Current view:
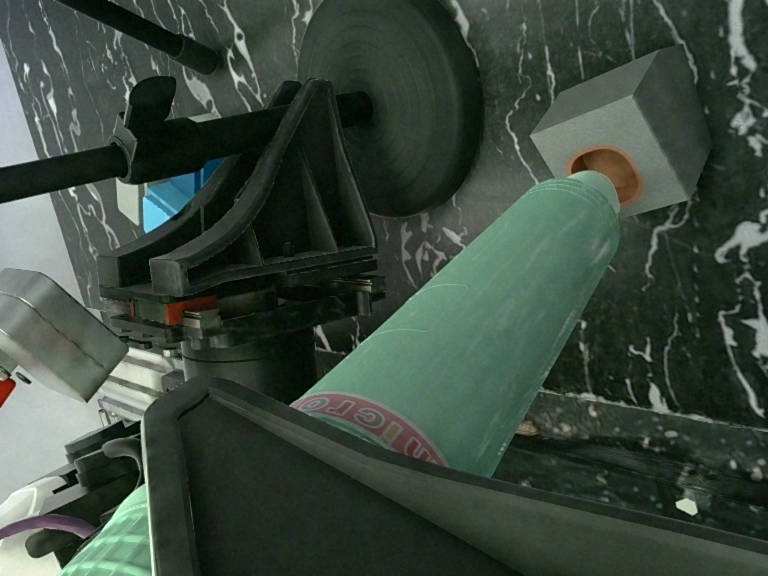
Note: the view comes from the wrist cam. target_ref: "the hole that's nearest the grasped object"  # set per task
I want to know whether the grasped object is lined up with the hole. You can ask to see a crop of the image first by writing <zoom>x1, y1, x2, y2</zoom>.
<zoom>410, 120, 750, 460</zoom>
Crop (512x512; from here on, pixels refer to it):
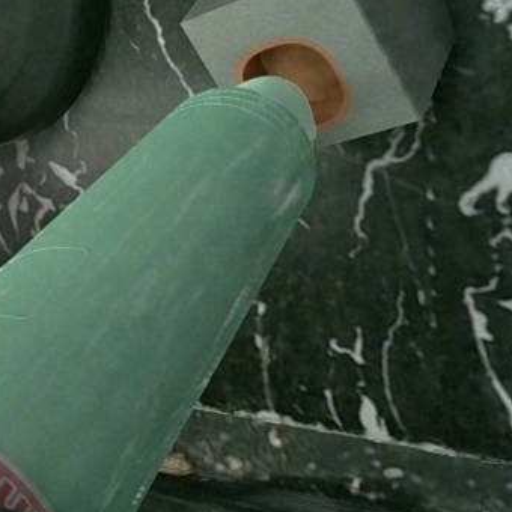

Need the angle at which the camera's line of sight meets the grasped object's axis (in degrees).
20 deg

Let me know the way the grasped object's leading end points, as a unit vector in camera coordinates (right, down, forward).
[0.44, -0.38, 0.81]

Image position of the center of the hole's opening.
(292, 87)

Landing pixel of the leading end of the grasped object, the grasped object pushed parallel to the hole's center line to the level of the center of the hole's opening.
(292, 80)

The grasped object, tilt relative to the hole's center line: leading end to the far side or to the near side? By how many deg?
far side, 18 deg

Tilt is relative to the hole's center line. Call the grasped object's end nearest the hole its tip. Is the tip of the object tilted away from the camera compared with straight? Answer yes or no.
yes

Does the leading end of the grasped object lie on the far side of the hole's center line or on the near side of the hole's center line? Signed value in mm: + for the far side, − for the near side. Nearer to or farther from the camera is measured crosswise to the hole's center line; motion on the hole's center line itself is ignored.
-1.8

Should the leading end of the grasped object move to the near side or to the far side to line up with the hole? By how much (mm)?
far side, 1.8 mm

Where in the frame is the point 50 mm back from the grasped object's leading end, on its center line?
(215, 188)

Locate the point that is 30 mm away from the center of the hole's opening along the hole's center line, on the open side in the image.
(250, 163)

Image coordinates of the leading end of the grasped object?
(274, 113)

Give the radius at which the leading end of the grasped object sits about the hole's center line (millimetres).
1.9 mm
